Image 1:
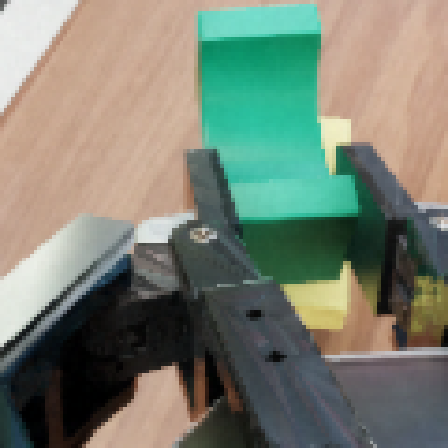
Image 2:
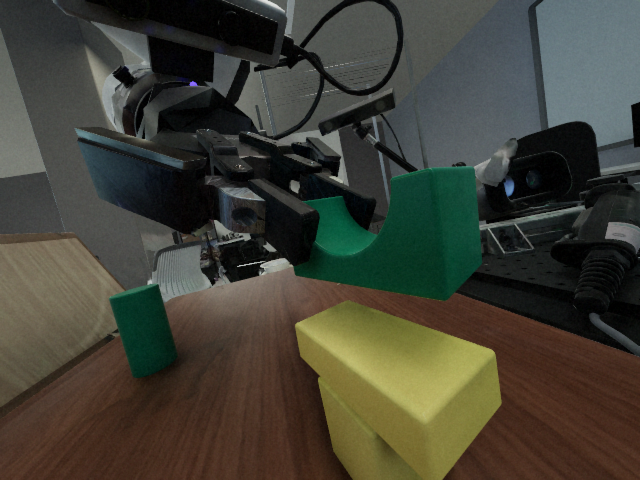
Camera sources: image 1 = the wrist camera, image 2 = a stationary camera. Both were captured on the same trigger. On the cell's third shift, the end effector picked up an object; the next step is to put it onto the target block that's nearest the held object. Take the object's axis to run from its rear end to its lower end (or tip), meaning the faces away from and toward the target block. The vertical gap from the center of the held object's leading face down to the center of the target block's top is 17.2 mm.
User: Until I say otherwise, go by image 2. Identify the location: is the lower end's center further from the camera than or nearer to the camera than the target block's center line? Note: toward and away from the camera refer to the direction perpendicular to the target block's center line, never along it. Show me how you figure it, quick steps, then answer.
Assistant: Image 2: lower end at (373, 271), target block at (368, 333)
Image 1: lower end at (261, 179), target block at (297, 203)
Let g be the gap along the axis, d the offset away from image 2's camera, and s the offset to the right in image 2
s ≈ 5.6 mm
In image 2 it looks 19.8 mm out along the axis: 0.87 g + 0.49 d - 0.02 s = 19.8
In image 1 it looks 3.8 mm out along the axis: 0.52 g - 0.74 d + 0.43 s = 3.8
Solving: g = 17.2 mm, d = 10.2 mm
Final answer: further

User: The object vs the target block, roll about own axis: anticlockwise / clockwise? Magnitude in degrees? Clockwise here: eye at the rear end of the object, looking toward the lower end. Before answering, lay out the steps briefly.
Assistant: Across its lower end, its midline runs from (319, 266) to (468, 281)
Matched to the target block, that would run from (328, 263) to (460, 288)
So it's rolled about 10° anticlockwise
Final answer: anticlockwise, 10°

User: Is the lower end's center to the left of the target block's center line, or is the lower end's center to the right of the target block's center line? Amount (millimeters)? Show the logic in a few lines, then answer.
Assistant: Lower end at (373, 271), target block at (368, 333)
Gap along the axis ≈ 17.2 mm
Pushed straight on, it lands at (382, 316)
Its miss has a component of 16.3 px to the right
Scale that way ≈ 2.92 px/mm
Offset = 16.3 / 2.92 = 5.6 mm
Final answer: right, 5.6 mm

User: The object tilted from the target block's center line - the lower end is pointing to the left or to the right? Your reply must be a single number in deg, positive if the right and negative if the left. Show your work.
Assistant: Lower end at (373, 271)
20 mm back along its center line: (364, 217)
If it were straight, that would be at (363, 217)
The difference has a component of 1.6 px to the right
At about 2.91 px/mm, that's 1.6 / 2.91 = 0.5 mm
Its rear end leans asin(0.5 / 20) = 1° that way, so its lower end points to the left
Final answer: -1

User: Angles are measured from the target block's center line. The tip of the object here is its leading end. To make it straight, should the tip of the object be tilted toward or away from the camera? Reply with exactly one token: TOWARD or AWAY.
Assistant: TOWARD

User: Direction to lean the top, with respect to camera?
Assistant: Away from the camera.
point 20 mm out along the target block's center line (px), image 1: (306, 162)
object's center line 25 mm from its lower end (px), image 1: (270, 116)
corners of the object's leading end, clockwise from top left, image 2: (294, 276), (341, 257), (484, 265), (447, 303)
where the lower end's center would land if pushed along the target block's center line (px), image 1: (256, 213)
